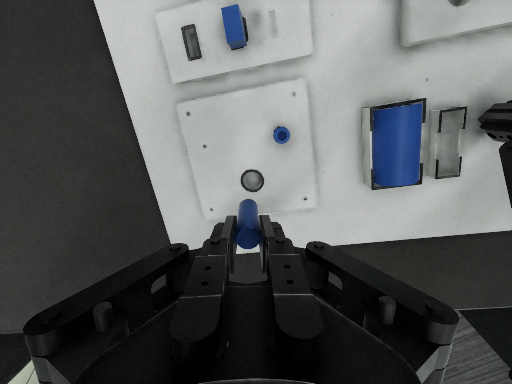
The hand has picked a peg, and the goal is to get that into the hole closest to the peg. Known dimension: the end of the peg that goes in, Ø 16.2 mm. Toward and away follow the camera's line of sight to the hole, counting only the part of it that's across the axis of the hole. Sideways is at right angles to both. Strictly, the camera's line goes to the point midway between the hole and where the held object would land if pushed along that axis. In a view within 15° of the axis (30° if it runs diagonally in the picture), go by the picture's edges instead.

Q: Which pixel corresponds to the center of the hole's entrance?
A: (252, 180)
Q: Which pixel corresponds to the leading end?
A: (248, 207)
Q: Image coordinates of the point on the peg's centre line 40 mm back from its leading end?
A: (247, 230)
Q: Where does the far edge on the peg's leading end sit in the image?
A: (245, 215)
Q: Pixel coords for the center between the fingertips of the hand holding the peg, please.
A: (248, 232)
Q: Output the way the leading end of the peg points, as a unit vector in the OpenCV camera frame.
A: [-0.02, -0.33, 0.94]
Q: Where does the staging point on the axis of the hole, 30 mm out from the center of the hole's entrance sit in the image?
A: (247, 191)
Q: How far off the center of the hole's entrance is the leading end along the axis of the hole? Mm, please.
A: Hard to tell from this far: probably 12 to 34 mm. A closer look would help.
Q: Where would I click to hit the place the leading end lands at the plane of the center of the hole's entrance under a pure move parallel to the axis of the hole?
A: (251, 197)
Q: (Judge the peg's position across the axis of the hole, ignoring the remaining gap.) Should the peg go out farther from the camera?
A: No
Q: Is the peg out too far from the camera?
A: Yes
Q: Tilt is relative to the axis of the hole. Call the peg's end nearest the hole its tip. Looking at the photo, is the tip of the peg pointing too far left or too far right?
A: It's pointing too far left.
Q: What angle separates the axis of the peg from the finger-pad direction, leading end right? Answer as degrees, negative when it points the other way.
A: 0
